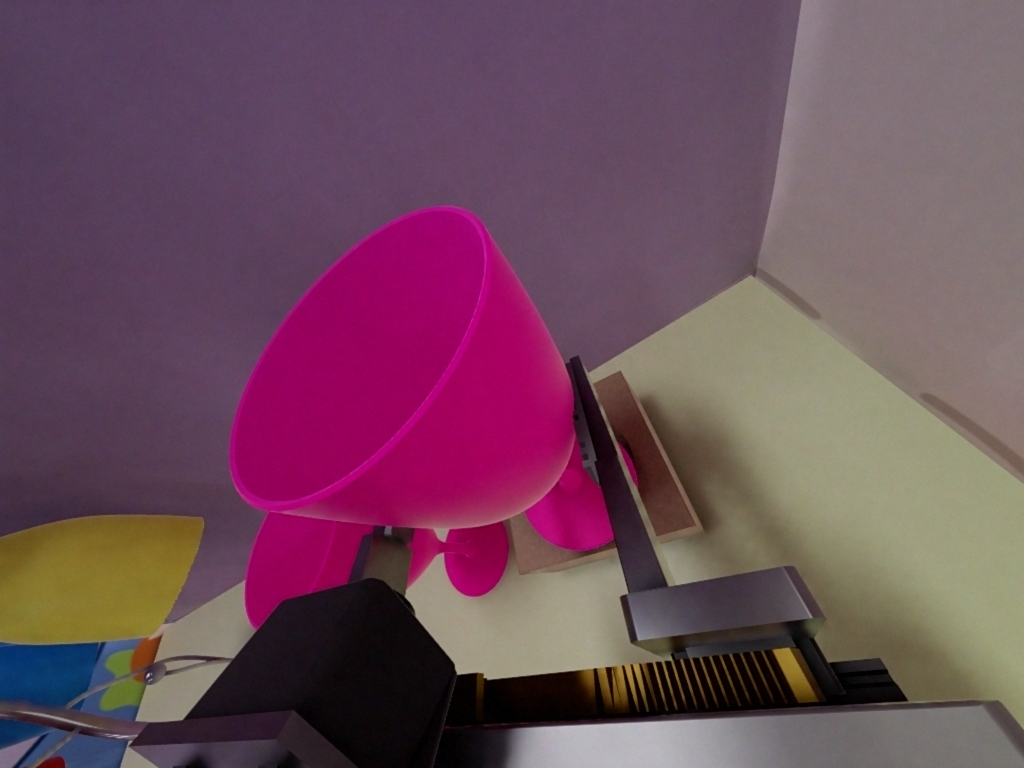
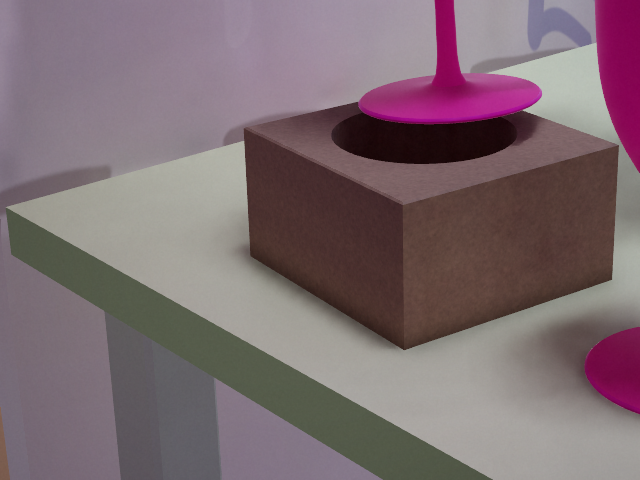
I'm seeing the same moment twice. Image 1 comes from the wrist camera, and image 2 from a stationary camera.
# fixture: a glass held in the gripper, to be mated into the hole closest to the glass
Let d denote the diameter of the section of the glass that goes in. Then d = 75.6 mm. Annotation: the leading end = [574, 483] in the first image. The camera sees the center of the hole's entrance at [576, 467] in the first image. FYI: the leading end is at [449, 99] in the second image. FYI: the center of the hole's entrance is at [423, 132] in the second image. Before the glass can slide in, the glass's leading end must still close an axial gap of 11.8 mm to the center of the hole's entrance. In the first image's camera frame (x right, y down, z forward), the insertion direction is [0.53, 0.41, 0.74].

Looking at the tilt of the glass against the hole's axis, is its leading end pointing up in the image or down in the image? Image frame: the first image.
down
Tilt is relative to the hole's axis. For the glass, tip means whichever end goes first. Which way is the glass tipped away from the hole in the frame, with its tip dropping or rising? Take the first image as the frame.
dropping
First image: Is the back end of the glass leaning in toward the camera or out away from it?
toward
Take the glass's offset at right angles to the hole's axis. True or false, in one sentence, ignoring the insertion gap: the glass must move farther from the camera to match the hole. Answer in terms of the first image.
True, it must move farther from the camera.
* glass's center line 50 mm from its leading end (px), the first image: [543, 462]
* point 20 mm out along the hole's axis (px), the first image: [564, 460]
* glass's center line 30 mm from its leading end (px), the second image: [445, 28]
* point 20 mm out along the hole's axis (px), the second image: [423, 85]
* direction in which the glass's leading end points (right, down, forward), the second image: [0.08, 0.94, 0.33]
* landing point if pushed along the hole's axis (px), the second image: [449, 126]
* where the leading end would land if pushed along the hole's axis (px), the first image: [581, 486]
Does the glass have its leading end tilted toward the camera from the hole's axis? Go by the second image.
yes
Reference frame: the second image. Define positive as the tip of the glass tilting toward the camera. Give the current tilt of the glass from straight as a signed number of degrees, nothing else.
2.9
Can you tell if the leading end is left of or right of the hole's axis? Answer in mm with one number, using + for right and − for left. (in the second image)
11
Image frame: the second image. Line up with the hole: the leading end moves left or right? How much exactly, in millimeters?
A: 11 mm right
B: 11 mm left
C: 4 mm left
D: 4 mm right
B
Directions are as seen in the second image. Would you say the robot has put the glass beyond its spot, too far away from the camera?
Yes
